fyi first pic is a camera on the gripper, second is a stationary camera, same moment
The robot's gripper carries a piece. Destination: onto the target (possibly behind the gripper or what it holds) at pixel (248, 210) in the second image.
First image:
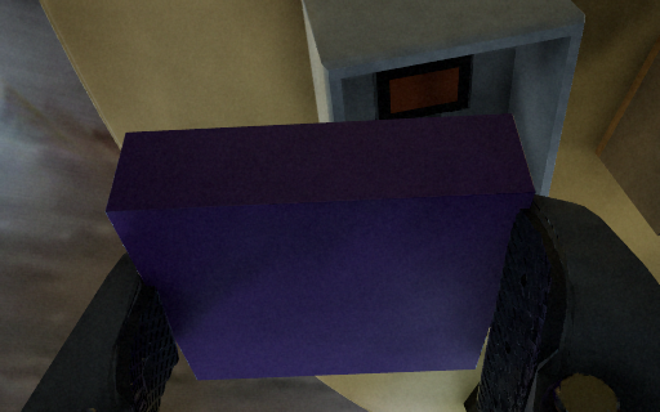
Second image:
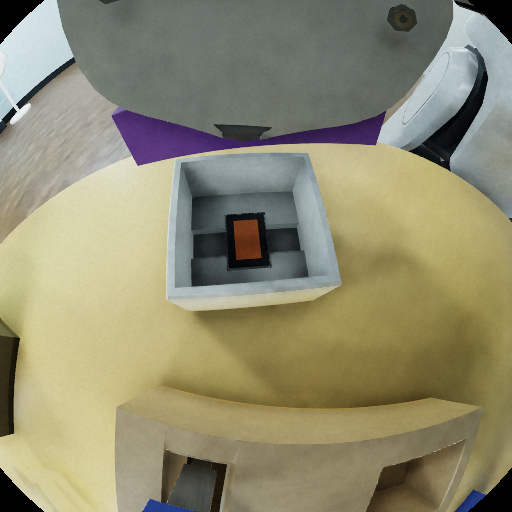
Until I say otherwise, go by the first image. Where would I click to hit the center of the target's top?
[452, 147]
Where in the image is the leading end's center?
[327, 234]
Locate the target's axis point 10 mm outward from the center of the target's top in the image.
[465, 174]
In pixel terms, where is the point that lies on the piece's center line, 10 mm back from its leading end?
[328, 274]
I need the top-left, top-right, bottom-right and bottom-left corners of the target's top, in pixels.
[323, 68], [588, 19], [548, 207], [346, 247]
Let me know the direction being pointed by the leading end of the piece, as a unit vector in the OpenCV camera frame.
[-0.02, -0.79, 0.62]
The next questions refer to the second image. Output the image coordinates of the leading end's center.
[251, 98]
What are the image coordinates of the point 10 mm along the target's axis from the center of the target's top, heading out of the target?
[249, 193]
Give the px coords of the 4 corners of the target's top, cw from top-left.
[174, 157], [309, 151], [343, 283], [164, 298]
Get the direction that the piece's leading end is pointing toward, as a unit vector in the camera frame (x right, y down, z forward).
[0.07, 0.47, 0.88]
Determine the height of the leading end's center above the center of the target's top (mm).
22.7
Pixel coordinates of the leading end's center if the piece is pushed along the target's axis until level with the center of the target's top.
[248, 142]
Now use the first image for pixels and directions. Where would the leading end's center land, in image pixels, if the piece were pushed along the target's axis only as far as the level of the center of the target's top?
[311, 165]
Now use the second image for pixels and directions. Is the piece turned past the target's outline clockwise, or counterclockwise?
clockwise
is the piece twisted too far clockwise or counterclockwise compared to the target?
clockwise
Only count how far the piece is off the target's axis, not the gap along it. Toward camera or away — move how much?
34.8 mm toward the camera.
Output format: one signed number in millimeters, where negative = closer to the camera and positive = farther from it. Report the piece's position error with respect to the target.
34.8
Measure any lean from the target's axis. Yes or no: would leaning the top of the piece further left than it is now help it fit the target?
no
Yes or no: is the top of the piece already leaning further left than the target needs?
yes
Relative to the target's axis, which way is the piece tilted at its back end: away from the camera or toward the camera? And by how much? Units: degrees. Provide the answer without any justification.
8 deg away
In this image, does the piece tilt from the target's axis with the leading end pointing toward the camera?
Yes
